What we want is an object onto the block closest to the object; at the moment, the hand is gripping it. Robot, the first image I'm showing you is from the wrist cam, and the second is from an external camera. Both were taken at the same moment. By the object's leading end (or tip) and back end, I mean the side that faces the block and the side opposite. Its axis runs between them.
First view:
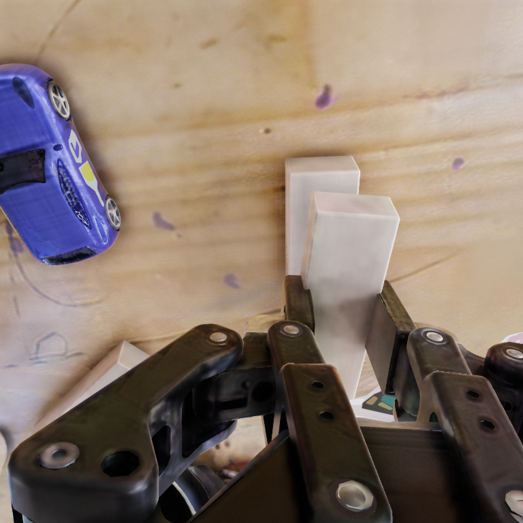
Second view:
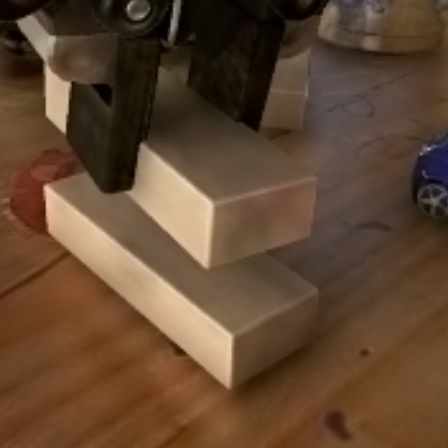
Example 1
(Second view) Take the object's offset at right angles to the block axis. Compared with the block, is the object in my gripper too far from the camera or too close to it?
It's too close to the camera.

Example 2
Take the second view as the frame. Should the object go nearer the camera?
No

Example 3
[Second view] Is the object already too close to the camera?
Yes

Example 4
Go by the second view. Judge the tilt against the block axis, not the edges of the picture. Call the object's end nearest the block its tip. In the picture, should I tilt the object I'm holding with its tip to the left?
No

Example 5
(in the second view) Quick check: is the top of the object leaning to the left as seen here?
No.

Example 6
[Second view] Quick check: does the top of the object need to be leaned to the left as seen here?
Yes.

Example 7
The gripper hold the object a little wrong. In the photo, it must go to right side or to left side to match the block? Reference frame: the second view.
Right side

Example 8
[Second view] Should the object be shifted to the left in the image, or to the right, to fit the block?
It should be shifted to the right.

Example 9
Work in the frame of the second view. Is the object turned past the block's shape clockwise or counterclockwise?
clockwise

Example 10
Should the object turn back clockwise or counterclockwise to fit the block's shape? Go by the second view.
counterclockwise
